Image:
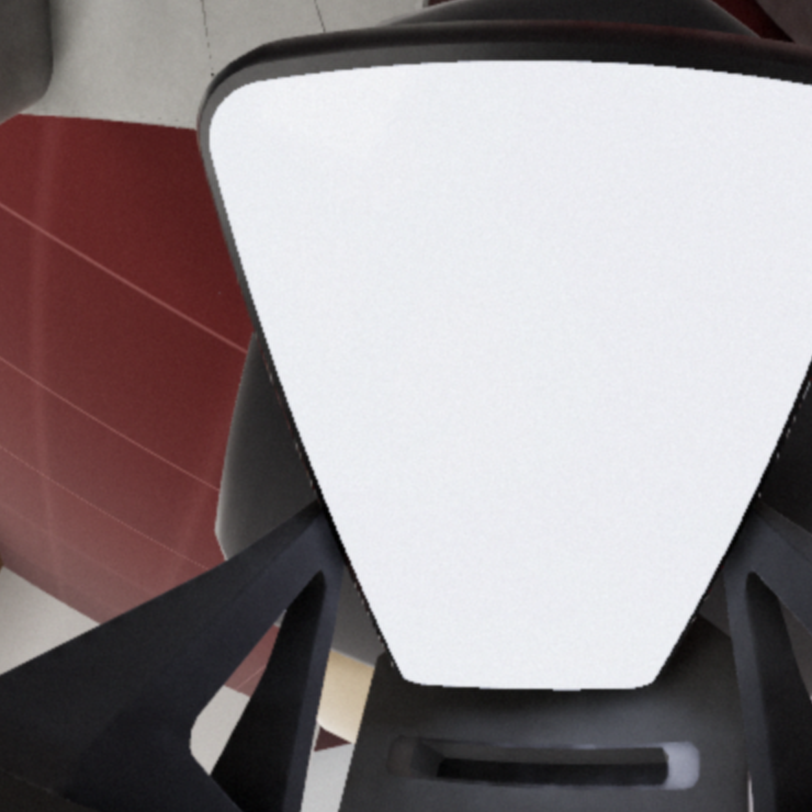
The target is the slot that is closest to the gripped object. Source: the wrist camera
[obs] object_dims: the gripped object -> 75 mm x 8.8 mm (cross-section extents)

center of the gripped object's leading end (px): (527, 678)
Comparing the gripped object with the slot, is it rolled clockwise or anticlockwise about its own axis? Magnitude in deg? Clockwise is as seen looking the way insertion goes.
5° anticlockwise
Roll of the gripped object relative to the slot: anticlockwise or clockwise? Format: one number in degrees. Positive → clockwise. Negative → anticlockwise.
-5
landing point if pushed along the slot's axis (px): (536, 689)
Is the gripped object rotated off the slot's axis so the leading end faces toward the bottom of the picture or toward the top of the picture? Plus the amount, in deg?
4° up
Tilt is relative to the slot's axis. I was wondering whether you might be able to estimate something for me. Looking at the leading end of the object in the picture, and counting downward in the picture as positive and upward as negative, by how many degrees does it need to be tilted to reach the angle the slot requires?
+4°
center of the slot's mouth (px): (532, 766)
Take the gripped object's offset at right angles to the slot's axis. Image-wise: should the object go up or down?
Down
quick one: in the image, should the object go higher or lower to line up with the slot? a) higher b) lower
b
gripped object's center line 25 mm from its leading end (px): (529, 646)
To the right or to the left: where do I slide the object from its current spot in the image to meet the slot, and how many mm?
To the left, 2.3 mm
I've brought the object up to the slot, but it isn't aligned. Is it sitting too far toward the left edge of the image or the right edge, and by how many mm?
The right edge, 2.3 mm
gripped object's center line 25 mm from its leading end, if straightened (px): (500, 643)
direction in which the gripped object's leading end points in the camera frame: [0.03, 0.71, 0.71]
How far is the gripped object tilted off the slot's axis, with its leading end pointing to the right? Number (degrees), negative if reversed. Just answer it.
-17
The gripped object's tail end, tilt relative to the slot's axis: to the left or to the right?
right
